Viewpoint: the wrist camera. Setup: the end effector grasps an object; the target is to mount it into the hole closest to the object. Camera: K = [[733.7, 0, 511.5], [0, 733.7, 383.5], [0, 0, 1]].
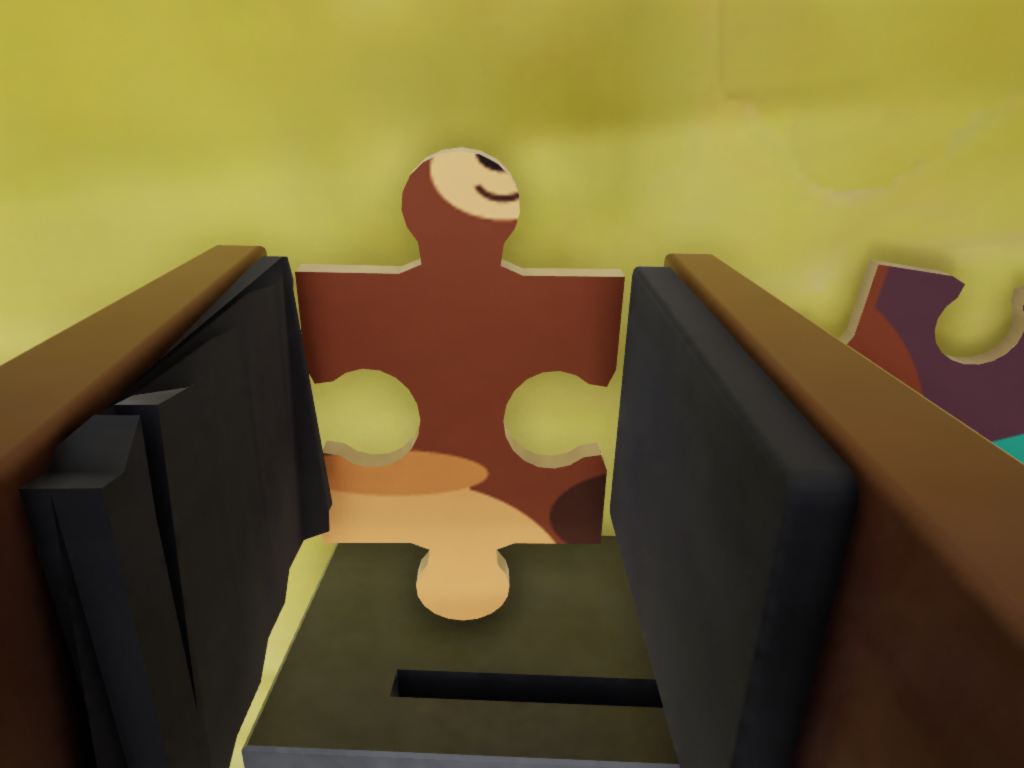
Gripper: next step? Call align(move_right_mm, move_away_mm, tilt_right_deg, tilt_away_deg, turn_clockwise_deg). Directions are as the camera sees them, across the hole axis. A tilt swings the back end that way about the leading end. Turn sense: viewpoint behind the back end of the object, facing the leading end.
align(7.6, -5.0, -1, 2, 4)
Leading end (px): (463, 612)
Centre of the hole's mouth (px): (531, 688)
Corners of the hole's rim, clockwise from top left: (396, 669), (669, 680), (674, 708), (389, 696)
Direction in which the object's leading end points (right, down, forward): [-0.02, 0.91, 0.42]
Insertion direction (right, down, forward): [-0.01, 0.92, 0.39]
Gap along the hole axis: 6.2 mm
